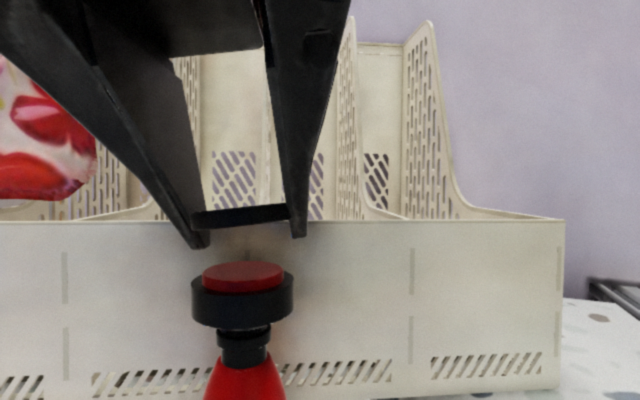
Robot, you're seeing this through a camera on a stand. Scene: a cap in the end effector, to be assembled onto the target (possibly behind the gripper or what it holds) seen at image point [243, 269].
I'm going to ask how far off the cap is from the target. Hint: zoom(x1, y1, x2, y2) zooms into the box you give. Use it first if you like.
zoom(140, 210, 320, 390)
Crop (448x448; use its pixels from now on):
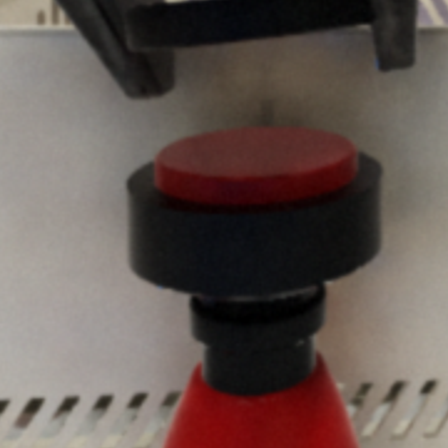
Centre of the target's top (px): (258, 149)
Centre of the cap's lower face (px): (261, 35)
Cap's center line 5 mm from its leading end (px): (258, 3)
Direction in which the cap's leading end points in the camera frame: [0.11, 0.99, -0.02]
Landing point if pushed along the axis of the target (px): (262, 143)

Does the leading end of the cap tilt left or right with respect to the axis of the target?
Right

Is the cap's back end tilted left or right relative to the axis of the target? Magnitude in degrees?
6° left

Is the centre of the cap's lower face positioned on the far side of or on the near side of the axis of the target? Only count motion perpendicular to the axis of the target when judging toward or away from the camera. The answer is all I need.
Far side

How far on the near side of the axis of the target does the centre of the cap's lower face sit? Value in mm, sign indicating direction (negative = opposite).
-3.2

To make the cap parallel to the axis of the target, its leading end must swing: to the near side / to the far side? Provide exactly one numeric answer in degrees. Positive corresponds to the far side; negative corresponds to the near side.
6

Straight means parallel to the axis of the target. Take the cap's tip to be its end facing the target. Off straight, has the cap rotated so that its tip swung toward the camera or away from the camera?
Toward the camera
